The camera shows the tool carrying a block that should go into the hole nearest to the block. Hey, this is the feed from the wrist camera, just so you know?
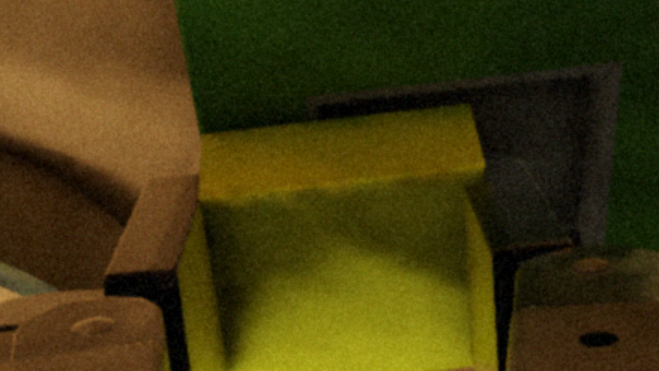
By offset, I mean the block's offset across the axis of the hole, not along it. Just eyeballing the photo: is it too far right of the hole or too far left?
It's too far left.

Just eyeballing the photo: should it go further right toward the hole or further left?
It should go further right.

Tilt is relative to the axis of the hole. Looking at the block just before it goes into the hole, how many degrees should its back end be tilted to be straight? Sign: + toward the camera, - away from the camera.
-5°
